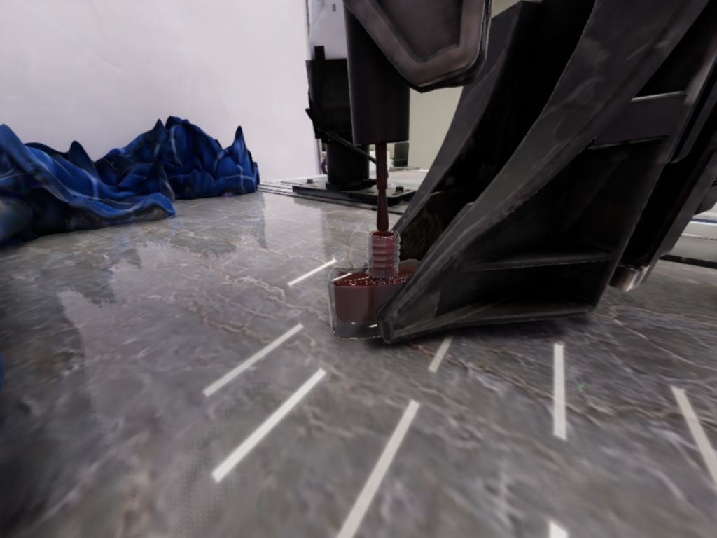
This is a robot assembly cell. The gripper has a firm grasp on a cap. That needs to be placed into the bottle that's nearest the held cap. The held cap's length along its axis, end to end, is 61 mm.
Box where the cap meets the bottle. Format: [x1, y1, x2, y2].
[300, 120, 460, 280]
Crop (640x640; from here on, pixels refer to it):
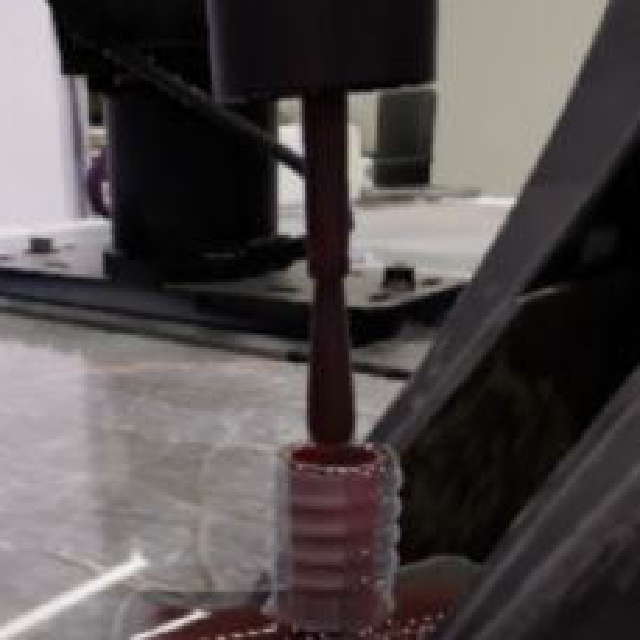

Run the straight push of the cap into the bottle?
Not yet. Tilt the cap's upper end 4 degrees right, pivoting on its leading end. Move the cap 4.6 mm away from the camera. Then push it straight in.
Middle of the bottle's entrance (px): [335, 455]
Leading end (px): [331, 443]
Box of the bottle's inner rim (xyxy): [293, 441, 377, 469]
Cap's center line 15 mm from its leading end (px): [326, 246]
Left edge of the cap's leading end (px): [307, 444]
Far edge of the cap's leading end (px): [332, 436]
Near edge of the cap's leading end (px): [331, 451]
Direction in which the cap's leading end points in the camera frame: [0.07, 0.89, 0.45]
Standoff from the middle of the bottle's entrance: 2.6 mm
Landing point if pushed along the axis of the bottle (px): [330, 473]
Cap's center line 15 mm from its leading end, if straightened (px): [339, 246]
